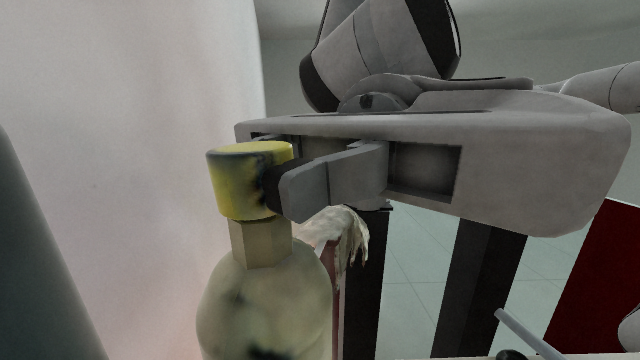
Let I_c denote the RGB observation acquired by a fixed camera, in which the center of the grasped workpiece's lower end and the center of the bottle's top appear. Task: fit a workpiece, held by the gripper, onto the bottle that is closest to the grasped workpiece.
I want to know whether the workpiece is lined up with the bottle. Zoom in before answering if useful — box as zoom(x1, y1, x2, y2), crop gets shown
zoom(170, 140, 320, 290)
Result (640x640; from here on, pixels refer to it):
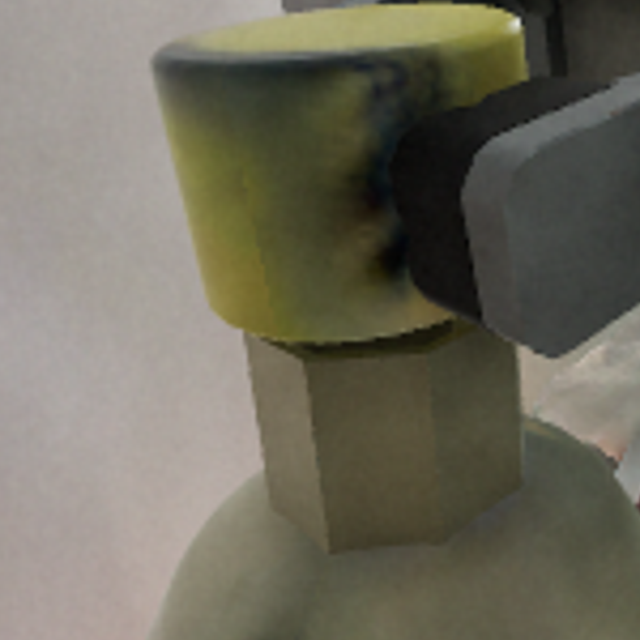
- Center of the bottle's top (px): (389, 297)
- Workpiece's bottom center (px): (385, 263)
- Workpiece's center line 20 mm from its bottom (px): (353, 78)
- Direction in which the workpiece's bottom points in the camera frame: [0.05, 0.94, 0.33]
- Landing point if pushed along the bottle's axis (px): (388, 296)
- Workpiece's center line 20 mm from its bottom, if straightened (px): (365, 75)
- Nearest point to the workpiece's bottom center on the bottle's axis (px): (385, 264)

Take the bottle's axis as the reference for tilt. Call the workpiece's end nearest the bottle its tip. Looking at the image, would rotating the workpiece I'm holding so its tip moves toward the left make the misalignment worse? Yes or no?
No

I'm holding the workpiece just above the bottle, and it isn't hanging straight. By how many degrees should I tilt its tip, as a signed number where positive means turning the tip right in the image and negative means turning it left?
-3°

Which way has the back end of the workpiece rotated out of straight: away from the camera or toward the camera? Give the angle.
Toward the camera, 2°

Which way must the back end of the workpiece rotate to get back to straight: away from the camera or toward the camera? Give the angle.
Away from the camera, 2°
